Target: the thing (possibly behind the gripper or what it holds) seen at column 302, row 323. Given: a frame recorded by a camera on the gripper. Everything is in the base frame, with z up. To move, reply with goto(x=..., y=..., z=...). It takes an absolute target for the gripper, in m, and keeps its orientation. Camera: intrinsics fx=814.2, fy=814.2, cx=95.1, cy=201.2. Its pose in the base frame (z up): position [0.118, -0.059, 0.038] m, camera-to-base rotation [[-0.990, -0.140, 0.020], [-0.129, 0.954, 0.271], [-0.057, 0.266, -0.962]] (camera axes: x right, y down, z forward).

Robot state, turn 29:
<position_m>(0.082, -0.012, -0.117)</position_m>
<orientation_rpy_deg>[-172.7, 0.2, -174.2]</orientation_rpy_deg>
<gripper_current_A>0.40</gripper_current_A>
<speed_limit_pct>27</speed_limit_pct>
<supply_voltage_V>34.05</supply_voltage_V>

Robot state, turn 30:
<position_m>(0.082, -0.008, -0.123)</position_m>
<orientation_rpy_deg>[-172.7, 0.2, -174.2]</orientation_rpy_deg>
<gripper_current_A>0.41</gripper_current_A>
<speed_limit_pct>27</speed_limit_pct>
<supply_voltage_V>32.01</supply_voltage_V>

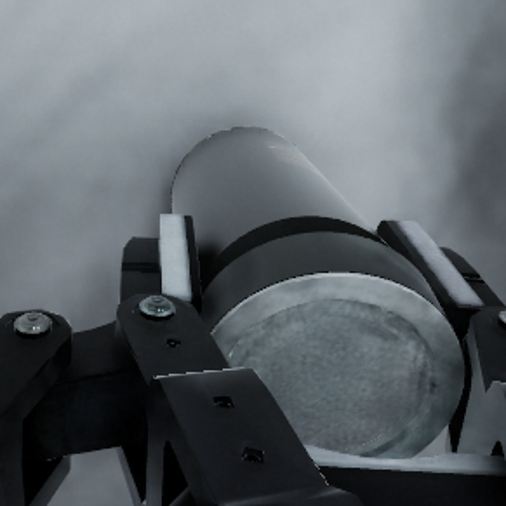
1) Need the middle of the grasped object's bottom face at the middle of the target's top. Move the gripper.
goto(x=0.081, y=-0.006, z=-0.134)
